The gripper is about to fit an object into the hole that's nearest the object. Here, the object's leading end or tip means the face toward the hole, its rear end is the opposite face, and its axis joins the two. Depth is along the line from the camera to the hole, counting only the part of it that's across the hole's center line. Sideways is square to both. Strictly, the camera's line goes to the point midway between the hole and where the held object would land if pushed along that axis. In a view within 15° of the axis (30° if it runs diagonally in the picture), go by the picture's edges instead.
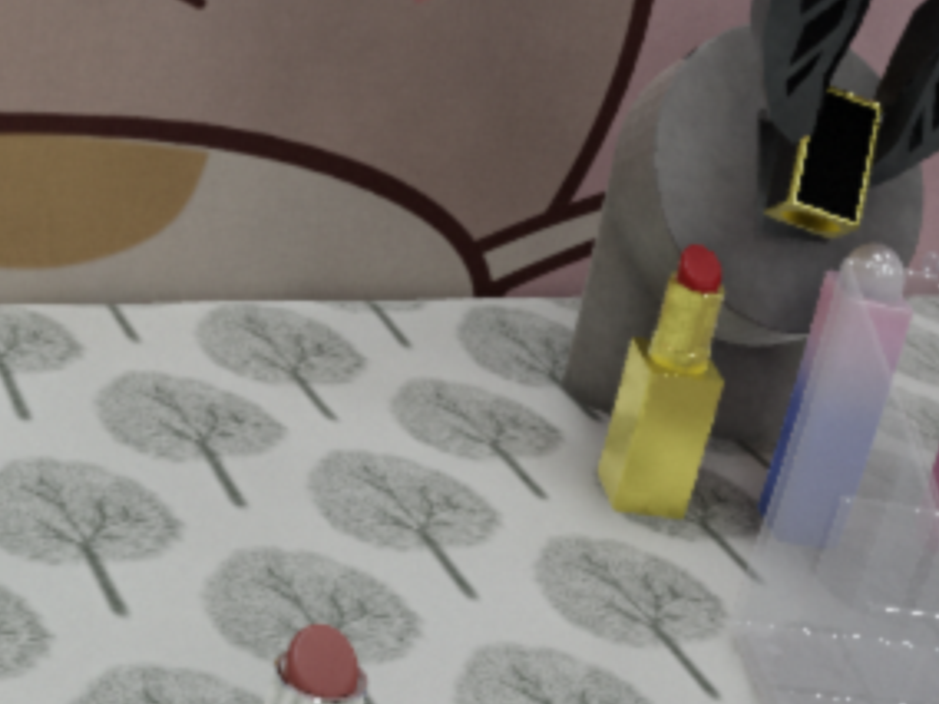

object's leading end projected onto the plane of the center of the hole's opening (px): (791, 174)
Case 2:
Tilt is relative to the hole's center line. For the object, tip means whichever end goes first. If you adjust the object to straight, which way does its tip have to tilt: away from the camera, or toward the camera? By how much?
Toward the camera, 6 degrees
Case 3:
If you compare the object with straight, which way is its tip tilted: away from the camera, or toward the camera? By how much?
Away from the camera, 6 degrees
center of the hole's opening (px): (794, 175)
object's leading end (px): (810, 166)
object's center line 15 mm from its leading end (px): (829, 157)
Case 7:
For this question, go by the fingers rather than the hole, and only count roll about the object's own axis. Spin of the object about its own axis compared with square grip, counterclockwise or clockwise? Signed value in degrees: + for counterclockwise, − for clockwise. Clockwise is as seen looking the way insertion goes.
+2
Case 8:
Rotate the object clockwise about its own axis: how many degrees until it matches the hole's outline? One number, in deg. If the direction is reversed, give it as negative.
-12
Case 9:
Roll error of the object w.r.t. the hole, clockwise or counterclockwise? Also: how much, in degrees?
12° clockwise
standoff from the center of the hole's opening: 12 mm
